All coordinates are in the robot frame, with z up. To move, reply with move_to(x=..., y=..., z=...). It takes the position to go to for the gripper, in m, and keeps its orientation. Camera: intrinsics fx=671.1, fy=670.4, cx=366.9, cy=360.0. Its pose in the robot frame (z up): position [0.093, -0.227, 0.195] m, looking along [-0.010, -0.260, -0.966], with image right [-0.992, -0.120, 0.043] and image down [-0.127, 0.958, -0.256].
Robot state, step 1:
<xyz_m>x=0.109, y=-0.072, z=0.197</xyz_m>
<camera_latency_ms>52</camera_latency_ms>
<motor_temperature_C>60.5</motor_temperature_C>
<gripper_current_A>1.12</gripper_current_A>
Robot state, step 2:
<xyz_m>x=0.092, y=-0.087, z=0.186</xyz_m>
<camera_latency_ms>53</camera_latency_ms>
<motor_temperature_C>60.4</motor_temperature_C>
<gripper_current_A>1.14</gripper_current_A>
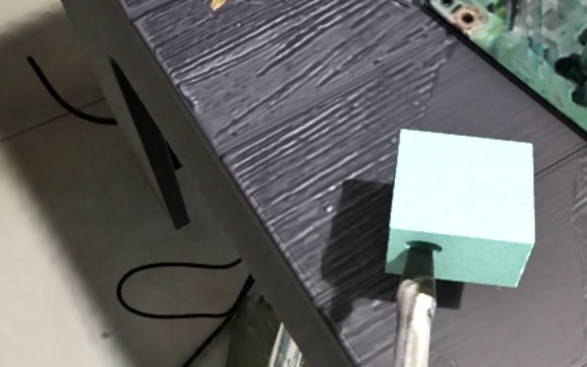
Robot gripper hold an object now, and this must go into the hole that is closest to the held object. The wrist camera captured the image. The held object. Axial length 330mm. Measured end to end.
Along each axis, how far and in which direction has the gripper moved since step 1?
x=-0.017, y=-0.015, z=-0.011
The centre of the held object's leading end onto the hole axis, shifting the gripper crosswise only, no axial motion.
move_to(x=0.091, y=-0.087, z=0.186)
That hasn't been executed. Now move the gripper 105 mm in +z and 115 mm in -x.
move_to(x=-0.023, y=-0.087, z=0.291)
